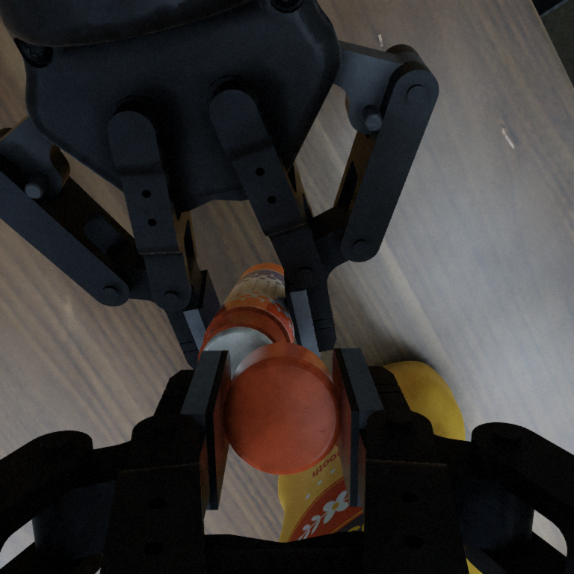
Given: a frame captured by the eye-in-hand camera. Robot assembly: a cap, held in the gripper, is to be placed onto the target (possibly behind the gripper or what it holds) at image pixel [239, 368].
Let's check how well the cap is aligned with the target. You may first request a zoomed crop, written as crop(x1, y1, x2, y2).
crop(90, 274, 390, 574)
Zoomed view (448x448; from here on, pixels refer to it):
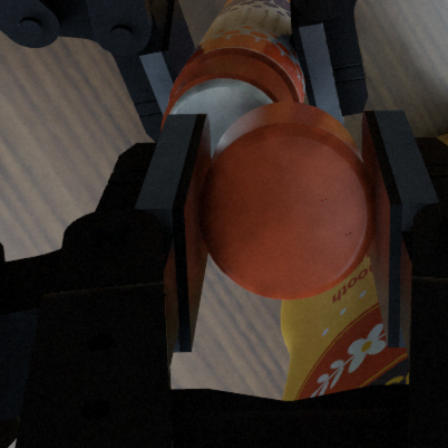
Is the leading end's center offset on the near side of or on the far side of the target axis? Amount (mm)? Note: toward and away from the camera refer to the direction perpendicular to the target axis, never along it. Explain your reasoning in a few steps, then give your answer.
Leading end at (286, 178), target at (223, 140)
Gap along the axis ≈ 8.6 mm
Pushed straight on, it lands at (289, 161)
Its miss has a component of 0.9 px to the far side
Scale that way ≈ 5.08 px/mm
Offset = 0.9 / 5.08 = 0.2 mm
Answer: Far side, 0.2 mm
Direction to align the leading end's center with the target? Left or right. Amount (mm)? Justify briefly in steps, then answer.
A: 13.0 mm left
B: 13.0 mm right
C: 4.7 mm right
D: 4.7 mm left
Leading end at (286, 178), target at (223, 140)
Gap along the axis ≈ 8.6 mm
Pushed straight on, it lands at (289, 161)
Its miss has a component of 69.7 px right
Scale that way ≈ 5.36 px/mm
Offset = 69.7 / 5.36 = 13.0 mm
Answer: A
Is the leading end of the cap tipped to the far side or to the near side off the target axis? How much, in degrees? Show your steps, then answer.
If it were straight, the cap would be seen about 22° from end-on
It's seen about 12° from end-on
Its rear end leans 22 - 12 = 10° to the near side, so its leading end points to the far side
Answer: Far side, 10°
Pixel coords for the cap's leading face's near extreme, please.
(307, 104)
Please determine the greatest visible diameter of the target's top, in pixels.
121 px
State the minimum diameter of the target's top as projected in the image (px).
114 px
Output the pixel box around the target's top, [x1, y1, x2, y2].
[163, 82, 283, 197]
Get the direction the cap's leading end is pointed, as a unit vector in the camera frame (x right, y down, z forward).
[-0.02, -0.04, 1.00]
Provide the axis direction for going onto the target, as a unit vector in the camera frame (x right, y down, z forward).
[0.06, -0.20, 0.98]
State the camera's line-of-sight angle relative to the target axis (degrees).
21°
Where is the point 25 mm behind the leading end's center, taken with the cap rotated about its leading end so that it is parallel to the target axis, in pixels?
(275, 240)
